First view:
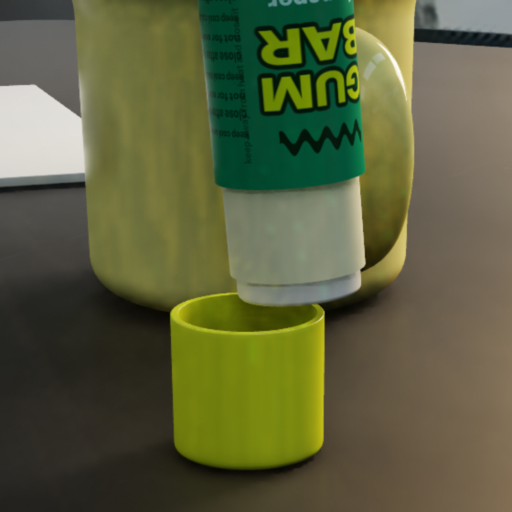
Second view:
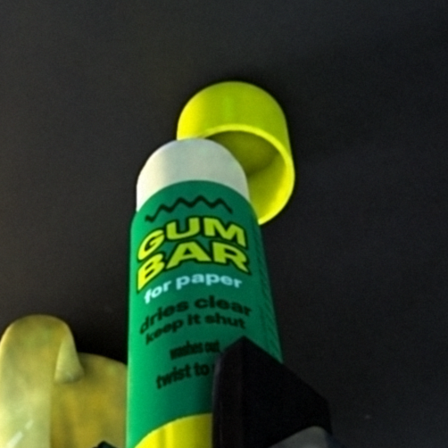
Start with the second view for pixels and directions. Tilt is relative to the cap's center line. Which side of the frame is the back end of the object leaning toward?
Right
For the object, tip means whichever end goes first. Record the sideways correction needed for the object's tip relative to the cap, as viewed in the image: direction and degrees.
Right, 3°
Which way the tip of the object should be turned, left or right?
It should be turned to the right.
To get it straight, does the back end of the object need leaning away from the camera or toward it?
Toward the camera
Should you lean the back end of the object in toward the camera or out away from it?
toward
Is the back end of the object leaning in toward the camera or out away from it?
away
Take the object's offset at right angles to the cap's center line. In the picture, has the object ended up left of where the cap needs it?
Yes
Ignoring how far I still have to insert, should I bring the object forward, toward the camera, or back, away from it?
I should bring it back.
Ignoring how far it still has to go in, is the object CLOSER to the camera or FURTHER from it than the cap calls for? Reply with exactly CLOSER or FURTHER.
CLOSER
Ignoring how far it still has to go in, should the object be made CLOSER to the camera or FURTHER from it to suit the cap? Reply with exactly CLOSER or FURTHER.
FURTHER
